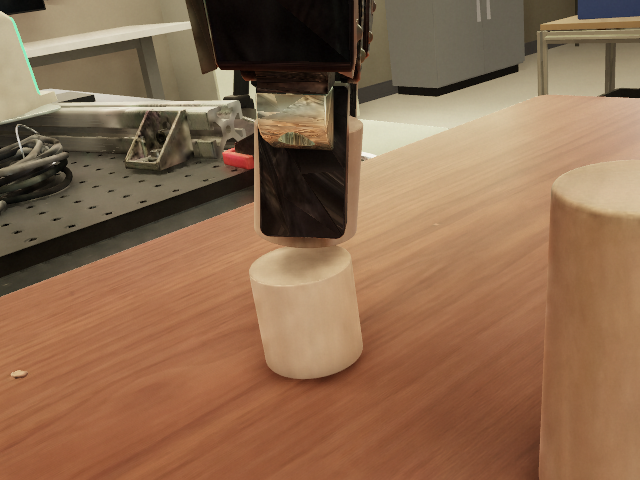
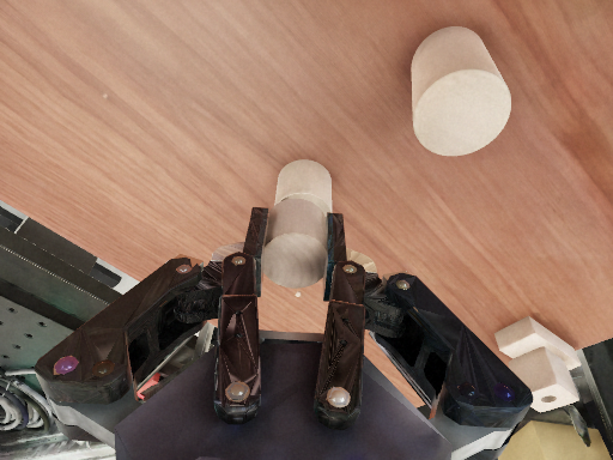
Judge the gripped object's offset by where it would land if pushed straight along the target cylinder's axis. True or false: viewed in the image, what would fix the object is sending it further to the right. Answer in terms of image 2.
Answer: True

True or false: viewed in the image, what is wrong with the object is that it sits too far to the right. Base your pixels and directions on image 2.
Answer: False

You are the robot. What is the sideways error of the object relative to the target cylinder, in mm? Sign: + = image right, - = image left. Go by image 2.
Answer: -2.9 mm

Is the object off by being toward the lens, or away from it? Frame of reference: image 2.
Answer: Toward the lens, 2.6 mm.

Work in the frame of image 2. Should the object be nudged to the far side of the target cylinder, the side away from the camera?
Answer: Yes

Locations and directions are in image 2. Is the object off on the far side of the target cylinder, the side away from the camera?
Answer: No

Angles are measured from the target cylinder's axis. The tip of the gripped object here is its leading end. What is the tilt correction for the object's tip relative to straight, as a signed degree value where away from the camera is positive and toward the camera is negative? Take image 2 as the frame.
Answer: -10°
